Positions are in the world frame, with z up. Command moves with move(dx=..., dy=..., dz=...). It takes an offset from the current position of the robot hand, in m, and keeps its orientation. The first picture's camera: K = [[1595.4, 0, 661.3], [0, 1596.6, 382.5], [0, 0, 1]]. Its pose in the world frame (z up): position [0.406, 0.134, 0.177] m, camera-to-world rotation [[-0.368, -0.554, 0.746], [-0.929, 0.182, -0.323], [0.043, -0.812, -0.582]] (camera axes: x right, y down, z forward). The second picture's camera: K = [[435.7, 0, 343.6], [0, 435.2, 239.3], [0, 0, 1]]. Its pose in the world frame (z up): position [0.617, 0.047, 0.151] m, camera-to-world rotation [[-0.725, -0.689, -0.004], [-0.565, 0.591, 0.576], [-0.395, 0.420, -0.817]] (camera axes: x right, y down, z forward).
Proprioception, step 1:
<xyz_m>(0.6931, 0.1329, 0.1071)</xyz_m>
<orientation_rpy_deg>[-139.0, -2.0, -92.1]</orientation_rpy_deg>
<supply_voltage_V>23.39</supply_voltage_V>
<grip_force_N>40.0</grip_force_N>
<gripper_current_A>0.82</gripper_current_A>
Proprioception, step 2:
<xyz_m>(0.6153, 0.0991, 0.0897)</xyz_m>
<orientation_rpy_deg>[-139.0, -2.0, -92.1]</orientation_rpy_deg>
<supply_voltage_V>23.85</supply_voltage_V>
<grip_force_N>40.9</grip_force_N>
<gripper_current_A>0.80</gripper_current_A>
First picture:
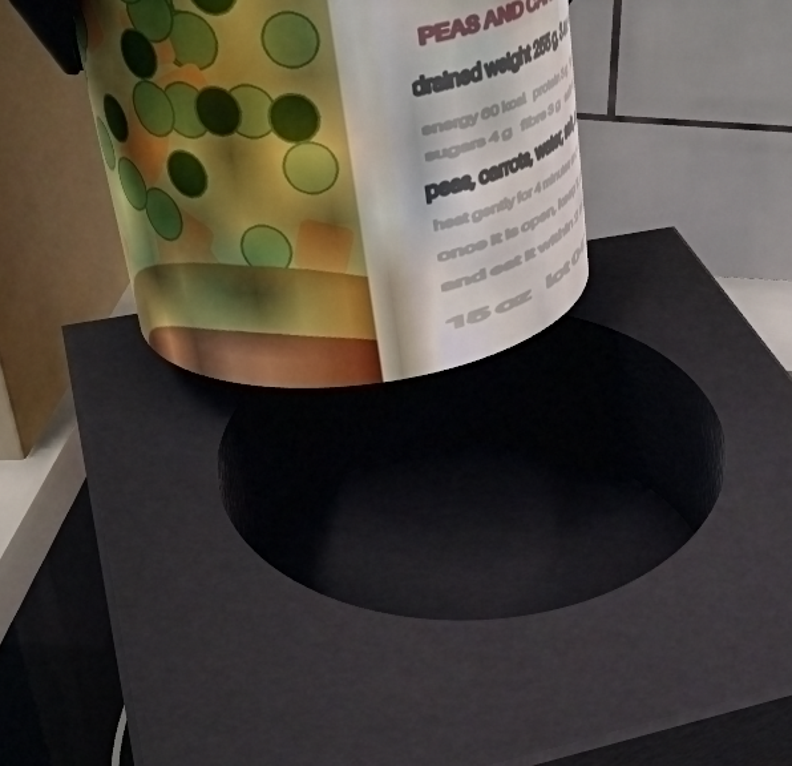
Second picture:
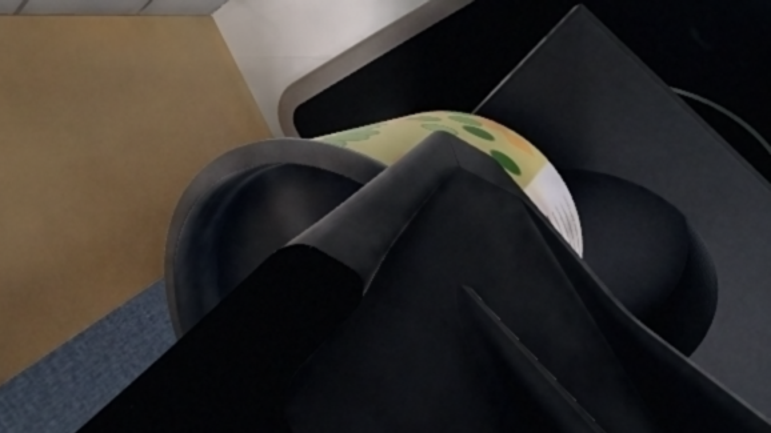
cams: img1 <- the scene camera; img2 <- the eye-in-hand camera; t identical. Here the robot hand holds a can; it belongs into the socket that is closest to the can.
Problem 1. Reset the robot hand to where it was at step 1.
move(dx=0.0778, dy=0.0338, dz=0.0174)
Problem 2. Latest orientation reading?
[-139.0, -2.0, -92.1]
